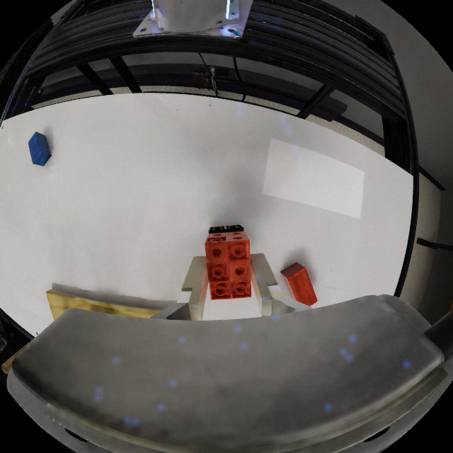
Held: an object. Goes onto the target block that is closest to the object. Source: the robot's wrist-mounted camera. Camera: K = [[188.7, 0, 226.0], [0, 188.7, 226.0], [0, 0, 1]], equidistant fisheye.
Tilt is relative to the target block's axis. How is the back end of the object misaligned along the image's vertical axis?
Tilted down
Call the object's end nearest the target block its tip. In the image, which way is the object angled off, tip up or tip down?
Tip up
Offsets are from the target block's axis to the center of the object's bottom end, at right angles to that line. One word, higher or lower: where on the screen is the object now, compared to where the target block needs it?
lower
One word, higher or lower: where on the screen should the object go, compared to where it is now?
higher
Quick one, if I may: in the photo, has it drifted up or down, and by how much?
Down, 3 mm
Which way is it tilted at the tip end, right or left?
right
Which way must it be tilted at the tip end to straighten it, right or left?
left
